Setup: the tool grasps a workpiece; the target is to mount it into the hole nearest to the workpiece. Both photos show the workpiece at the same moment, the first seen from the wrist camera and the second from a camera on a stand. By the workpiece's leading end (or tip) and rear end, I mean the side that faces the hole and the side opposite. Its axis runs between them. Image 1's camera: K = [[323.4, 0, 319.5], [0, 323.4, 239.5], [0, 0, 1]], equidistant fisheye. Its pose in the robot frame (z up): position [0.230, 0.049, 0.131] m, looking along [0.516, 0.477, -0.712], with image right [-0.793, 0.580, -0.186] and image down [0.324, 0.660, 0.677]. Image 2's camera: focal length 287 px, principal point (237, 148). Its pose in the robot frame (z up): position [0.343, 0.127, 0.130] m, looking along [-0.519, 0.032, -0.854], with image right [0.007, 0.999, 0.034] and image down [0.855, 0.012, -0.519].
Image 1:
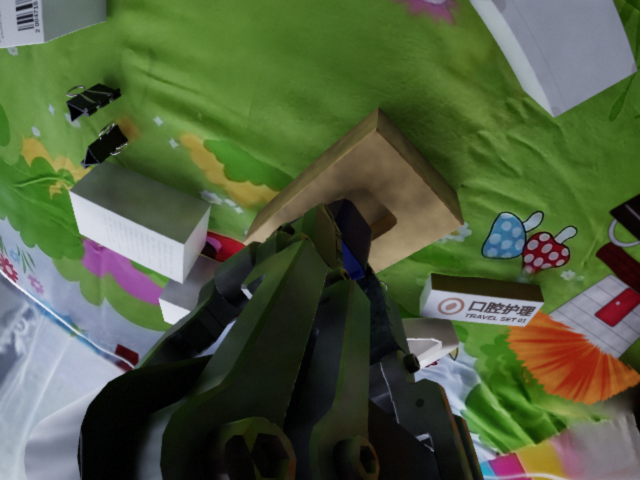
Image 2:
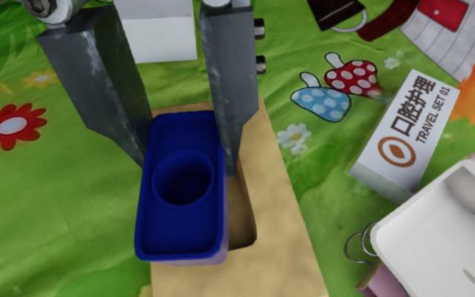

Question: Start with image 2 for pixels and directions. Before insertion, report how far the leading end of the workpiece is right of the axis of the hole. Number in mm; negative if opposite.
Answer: -7

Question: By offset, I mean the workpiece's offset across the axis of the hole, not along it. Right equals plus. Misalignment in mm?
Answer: -7 mm

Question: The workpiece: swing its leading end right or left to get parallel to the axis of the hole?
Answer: Left

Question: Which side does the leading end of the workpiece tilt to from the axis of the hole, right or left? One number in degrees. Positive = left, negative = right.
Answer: -7

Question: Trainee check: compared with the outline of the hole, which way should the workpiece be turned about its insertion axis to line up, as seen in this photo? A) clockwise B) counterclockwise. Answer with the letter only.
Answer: B

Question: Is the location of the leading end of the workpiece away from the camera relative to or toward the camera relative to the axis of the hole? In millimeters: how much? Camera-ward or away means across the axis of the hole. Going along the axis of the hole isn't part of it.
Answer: Toward, 5 mm

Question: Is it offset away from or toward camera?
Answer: Toward

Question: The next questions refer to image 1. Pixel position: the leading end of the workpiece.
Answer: (320, 232)

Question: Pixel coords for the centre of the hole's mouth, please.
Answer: (340, 231)

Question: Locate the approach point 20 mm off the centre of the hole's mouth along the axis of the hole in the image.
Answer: (333, 263)

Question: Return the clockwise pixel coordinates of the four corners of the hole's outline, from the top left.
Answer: (284, 238), (359, 182), (402, 222), (325, 269)

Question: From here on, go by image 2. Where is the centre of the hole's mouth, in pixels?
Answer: (213, 188)

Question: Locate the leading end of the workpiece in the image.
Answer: (198, 200)

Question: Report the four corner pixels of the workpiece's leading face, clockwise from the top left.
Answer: (172, 149), (227, 145), (229, 264), (162, 267)

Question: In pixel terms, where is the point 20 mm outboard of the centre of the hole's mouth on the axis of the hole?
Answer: (210, 165)

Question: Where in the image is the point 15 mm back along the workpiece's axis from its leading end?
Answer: (189, 187)

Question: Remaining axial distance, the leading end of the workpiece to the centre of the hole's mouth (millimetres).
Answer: 3 mm

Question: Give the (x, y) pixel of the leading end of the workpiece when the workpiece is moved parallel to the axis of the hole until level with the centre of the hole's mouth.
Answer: (198, 204)

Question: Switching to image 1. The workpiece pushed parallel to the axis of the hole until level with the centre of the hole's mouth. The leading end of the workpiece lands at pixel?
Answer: (321, 228)

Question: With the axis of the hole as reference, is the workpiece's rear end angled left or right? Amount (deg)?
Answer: Left, 7 degrees

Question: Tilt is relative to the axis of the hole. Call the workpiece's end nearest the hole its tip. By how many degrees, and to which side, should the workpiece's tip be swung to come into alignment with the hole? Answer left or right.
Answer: 7 degrees, left
